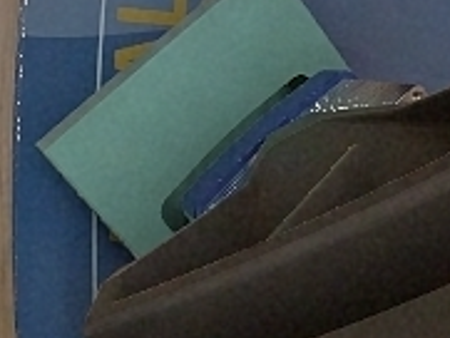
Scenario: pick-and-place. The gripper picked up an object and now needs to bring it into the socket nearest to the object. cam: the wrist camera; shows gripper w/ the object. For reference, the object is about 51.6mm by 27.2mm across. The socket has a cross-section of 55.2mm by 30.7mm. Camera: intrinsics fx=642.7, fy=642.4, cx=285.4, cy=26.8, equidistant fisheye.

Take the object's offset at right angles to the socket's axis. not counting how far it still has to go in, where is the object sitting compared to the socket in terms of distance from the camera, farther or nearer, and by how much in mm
nearer, 1 mm

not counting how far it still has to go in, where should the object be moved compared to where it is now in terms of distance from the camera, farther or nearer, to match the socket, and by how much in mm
farther, 1 mm

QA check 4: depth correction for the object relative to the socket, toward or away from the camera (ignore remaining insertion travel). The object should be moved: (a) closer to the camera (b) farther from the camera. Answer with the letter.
b

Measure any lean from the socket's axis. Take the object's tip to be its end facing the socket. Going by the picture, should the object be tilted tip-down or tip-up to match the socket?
tip-down

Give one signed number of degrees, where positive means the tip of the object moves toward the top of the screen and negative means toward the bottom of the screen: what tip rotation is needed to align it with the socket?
-4

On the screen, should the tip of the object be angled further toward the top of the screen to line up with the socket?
No

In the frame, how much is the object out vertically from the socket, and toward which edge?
3 mm, toward the top edge

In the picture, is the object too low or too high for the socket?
It's too high in the picture.

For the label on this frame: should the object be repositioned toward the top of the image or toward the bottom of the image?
Bottom
